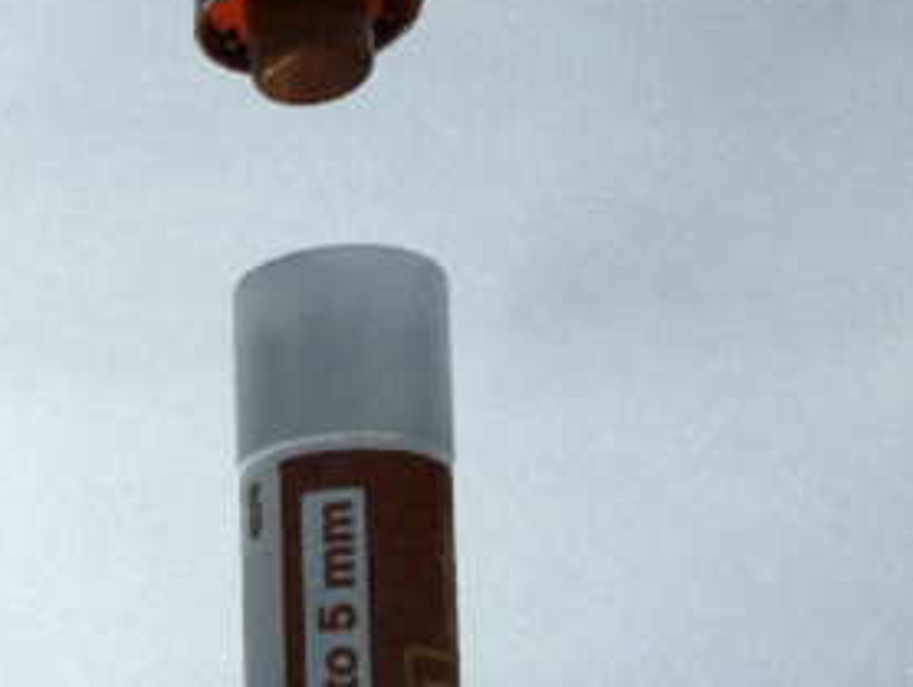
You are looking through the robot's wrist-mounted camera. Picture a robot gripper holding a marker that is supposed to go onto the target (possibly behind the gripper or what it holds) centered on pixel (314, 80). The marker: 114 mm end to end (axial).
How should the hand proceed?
Swing the marker's tail end 4 degrees right, pivoting on its leading end. Shift the marker 3.6 mm to the near side. Then push it straight on.
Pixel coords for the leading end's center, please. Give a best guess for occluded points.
(339, 287)
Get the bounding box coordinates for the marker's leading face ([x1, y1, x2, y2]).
[232, 241, 448, 329]
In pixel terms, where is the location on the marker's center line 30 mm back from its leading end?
(350, 638)
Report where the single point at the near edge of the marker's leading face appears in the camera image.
(335, 242)
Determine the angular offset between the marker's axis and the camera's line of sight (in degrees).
67 degrees
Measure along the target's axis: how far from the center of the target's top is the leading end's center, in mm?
16.7 mm
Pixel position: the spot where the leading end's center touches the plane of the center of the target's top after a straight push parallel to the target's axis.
(320, 100)
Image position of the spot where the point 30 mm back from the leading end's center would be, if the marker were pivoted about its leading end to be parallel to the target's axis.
(374, 636)
